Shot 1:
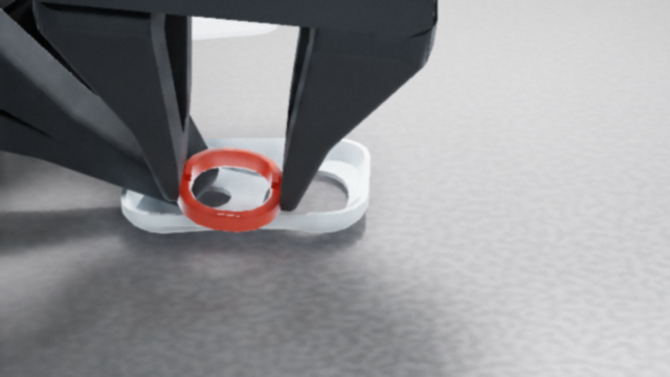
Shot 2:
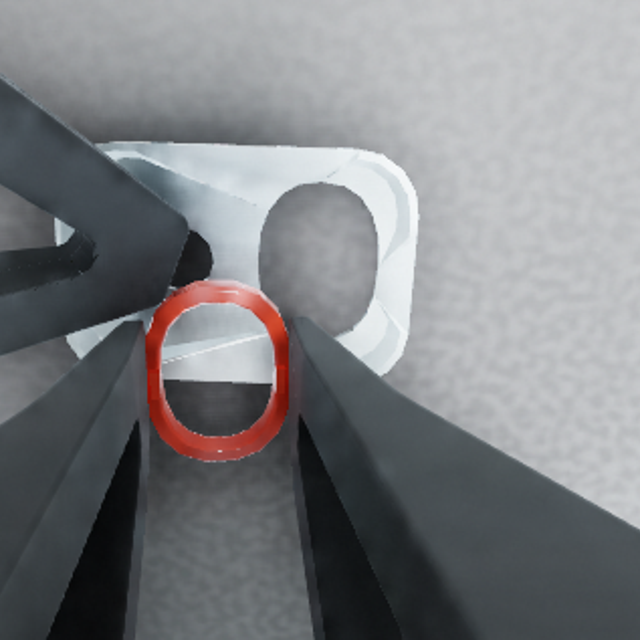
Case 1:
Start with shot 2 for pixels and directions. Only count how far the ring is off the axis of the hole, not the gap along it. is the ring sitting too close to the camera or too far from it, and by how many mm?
too far from the camera, 14.6 mm
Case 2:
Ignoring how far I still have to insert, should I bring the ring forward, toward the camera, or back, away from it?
I should bring it forward.
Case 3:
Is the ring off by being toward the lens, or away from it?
Away from the lens, 14.6 mm.
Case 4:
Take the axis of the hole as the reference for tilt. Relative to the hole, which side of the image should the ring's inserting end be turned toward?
Right
